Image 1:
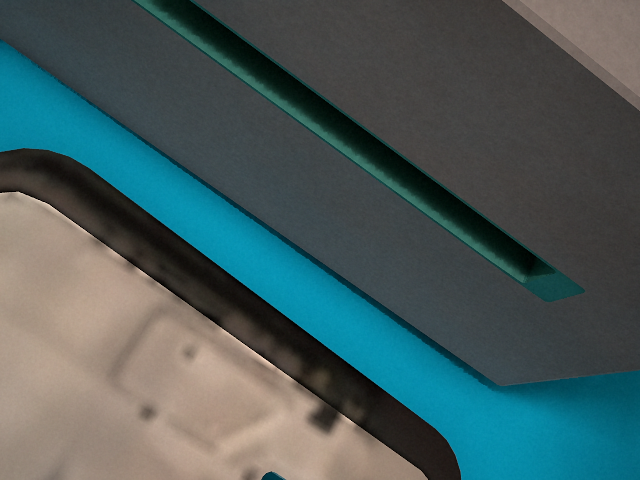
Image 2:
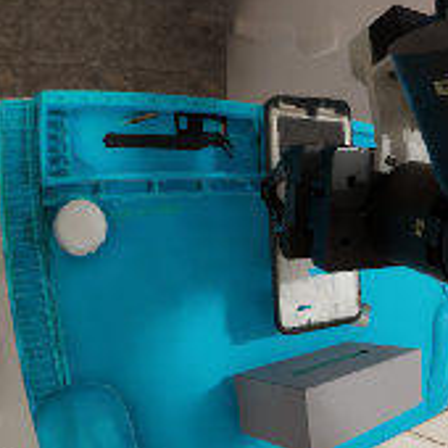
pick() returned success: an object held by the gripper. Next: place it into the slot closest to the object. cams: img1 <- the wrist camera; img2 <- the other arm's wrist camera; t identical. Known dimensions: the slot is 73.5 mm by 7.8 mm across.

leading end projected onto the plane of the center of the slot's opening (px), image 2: [323, 363]
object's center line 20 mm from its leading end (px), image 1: [180, 459]
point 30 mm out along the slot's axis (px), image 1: [209, 308]
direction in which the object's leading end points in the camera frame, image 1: [0.47, -0.78, 0.42]
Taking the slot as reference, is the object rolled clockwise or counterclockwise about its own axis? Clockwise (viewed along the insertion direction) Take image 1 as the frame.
clockwise
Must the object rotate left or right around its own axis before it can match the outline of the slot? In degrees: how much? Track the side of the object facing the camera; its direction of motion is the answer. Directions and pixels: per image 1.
left, 10°
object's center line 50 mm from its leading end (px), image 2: [316, 259]
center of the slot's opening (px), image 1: [330, 125]
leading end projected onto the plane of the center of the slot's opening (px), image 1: [360, 164]
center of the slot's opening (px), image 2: [333, 361]
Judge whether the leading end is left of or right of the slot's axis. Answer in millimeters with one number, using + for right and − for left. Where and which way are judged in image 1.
+6
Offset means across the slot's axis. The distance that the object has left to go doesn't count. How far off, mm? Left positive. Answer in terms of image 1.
-6 mm
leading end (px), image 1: [269, 312]
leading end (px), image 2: [321, 328]
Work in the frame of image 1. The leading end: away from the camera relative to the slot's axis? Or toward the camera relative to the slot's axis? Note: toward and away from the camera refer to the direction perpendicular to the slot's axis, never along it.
away
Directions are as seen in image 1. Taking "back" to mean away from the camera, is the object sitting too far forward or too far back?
too far back
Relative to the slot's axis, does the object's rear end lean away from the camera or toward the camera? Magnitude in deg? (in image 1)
toward, 1°
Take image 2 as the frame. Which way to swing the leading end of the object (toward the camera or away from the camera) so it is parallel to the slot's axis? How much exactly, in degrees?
toward, 1°
